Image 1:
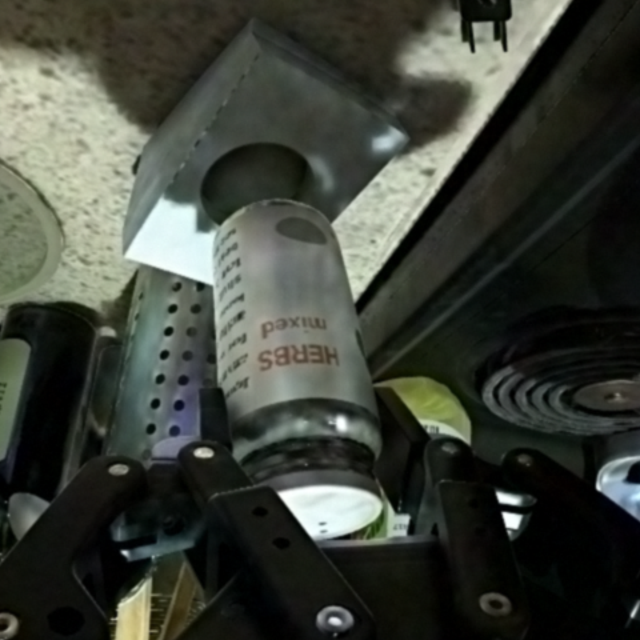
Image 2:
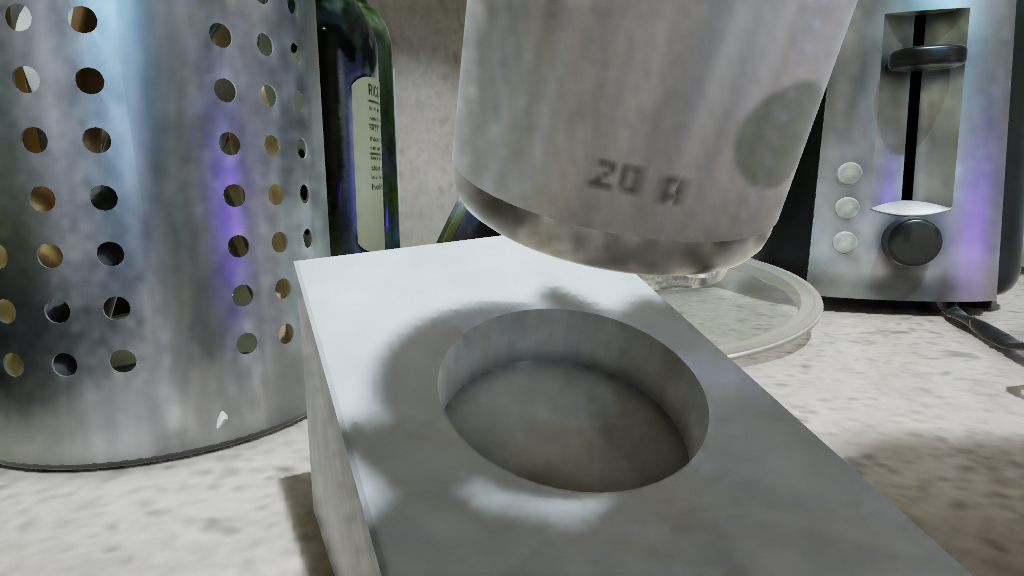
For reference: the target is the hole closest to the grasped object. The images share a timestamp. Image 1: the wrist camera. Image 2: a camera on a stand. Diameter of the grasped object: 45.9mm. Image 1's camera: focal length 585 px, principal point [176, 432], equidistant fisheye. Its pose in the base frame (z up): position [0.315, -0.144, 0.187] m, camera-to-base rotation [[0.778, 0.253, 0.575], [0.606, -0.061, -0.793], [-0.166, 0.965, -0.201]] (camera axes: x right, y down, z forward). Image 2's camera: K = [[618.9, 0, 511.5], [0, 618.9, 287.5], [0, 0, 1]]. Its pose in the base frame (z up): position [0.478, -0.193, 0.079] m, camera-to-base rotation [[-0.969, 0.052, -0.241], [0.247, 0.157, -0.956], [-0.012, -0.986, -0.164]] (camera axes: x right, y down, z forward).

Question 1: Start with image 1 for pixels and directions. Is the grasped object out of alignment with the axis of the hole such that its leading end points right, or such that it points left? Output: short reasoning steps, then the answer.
Leading end at [274, 243]
50 mm back along its center line: [290, 351]
If it were straight, that would be at [303, 350]
The difference has a component of 13.4 px left
At about 3.18 px/mm, that's 13.4 / 3.18 = 4.2 mm
Its back end leans asin(4.2 / 50) = 5° that way, so its leading end points right
Final answer: Right
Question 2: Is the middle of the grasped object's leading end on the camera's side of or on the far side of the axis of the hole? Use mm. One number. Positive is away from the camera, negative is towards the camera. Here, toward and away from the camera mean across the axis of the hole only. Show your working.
Image 1: leading end at [274, 243], hole at [258, 190]
Image 2: leading end at [603, 214], hole at [572, 383]
Let g be the gap along the axis, d the offset away from image 1's camera, and s the offset to the right in image 1
s ≈ -0.1 mm
In image 1 it looks 20.3 mm out along the axis: 0.62 g + 0.78 d = 20.3
In image 2 it looks 0.1 mm across the axis (right is positive): -0.99 d - 0.13 s = 0.1
Solving: g = 32.9 mm, d = -0.1 mm
Final answer: -0.1
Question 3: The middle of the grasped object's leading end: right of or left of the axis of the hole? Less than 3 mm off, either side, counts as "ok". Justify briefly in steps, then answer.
Leading end at [274, 243], hole at [258, 190]
Gap along the axis ≈ 32.7 mm
Pushed straight in, it lands at [258, 190]
Its miss has a component of 0.2 px left
Scale that way ≈ 2.47 px/mm
Offset = 0.2 / 2.47 = 0.1 mm
Final answer: ok
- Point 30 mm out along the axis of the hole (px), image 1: [273, 238]
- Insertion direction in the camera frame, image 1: [-0.09, -0.86, 0.50]
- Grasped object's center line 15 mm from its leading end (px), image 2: [626, 111]
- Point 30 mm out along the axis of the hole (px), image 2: [600, 230]
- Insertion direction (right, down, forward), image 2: [-0.09, 0.85, 0.53]
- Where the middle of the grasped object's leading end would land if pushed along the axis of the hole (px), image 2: [573, 383]
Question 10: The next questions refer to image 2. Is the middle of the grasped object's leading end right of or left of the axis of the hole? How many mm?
0.1 mm right
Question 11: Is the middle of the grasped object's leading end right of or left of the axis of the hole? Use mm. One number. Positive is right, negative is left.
0.1
